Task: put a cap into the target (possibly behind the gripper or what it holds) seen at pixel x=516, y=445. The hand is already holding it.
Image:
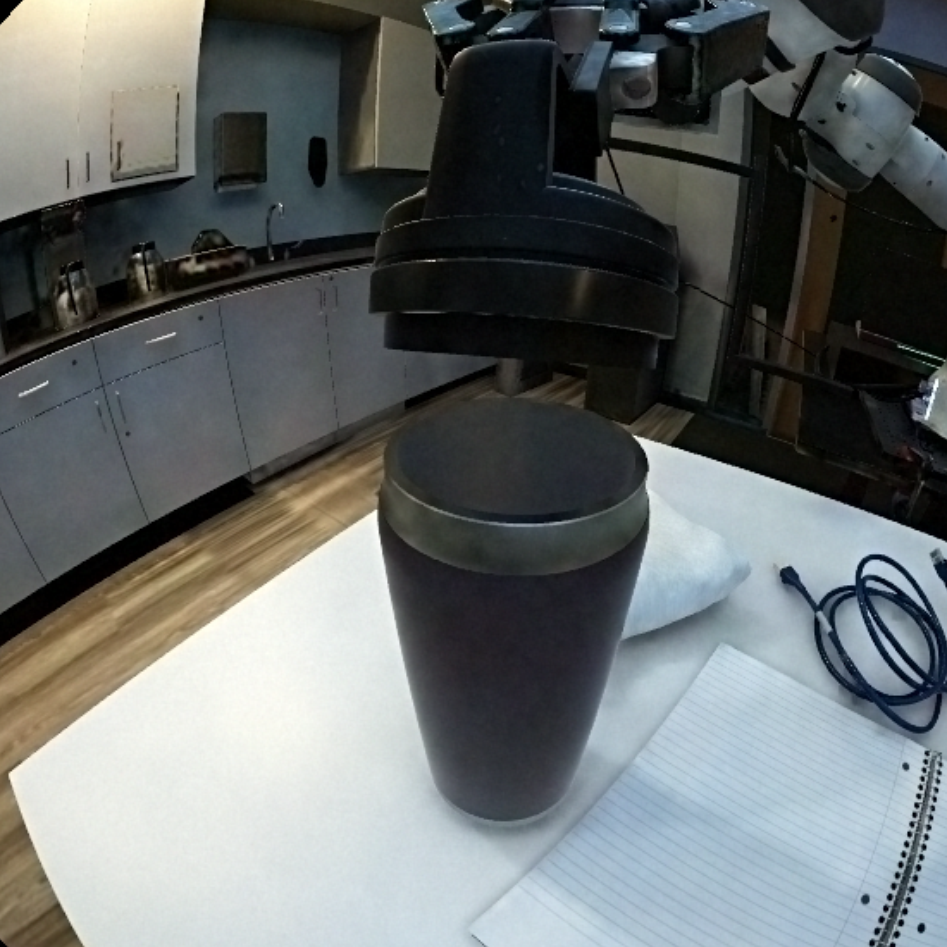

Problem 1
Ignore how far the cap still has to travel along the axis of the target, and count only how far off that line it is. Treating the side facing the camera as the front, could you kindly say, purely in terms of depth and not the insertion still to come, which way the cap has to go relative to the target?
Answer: Toward the back
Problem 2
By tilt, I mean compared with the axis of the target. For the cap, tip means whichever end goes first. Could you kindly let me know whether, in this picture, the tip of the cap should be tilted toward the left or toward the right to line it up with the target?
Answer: The tip should be tilted toward the right.
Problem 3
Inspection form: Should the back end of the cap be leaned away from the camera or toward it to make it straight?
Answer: The back end should be leaned 14° toward the camera.
